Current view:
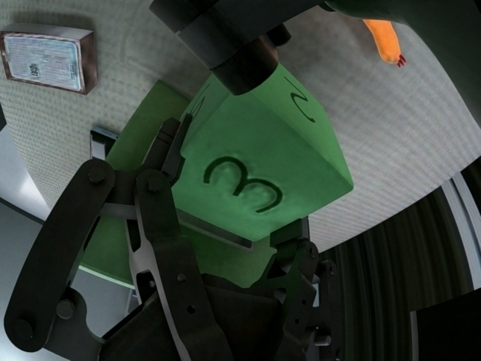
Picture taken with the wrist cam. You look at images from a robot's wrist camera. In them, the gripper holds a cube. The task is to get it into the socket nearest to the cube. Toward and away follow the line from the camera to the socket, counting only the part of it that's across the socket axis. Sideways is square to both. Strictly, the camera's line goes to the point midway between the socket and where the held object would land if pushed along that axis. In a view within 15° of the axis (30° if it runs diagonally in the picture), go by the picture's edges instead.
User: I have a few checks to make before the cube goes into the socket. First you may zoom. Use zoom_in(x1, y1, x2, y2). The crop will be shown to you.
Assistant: zoom_in(0, 0, 290, 290)
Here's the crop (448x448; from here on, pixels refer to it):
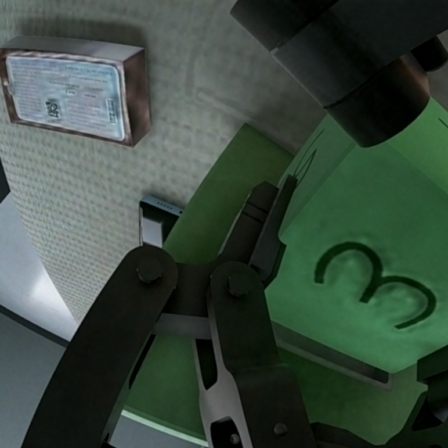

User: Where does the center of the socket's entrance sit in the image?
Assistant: [334, 288]

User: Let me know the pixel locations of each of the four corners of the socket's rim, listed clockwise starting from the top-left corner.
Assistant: [286, 195], [394, 267], [388, 385], [241, 321]

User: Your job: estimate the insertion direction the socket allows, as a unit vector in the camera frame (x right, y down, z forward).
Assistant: [-0.67, 0.42, 0.61]

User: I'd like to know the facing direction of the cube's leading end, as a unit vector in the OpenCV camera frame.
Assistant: [-0.66, 0.46, 0.60]

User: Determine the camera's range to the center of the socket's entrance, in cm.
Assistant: 15.8 cm

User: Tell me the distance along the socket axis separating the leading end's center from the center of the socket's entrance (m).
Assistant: 0.0120

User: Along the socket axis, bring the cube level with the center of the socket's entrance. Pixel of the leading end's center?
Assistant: [315, 284]

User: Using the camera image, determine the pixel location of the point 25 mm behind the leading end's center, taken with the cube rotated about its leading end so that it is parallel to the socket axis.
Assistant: [372, 243]

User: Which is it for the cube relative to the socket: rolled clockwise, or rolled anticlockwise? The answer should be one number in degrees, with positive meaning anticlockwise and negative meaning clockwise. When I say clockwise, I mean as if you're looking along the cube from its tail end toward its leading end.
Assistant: -0.3

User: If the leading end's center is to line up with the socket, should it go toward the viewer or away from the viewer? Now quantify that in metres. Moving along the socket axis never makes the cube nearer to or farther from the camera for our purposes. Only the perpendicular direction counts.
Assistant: 0.0087 m away

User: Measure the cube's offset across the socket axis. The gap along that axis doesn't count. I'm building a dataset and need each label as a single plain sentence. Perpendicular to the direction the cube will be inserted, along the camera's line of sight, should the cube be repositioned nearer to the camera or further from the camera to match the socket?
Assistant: It should be repositioned further from the camera.

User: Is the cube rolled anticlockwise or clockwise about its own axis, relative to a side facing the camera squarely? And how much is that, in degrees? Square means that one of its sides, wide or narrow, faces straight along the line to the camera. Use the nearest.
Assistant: 30.5° anticlockwise

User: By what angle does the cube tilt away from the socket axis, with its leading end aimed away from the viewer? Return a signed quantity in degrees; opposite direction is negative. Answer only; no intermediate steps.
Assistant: -1.5

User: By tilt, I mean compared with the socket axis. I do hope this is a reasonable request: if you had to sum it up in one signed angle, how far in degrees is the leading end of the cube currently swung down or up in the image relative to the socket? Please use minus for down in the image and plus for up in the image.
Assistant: -2.5°
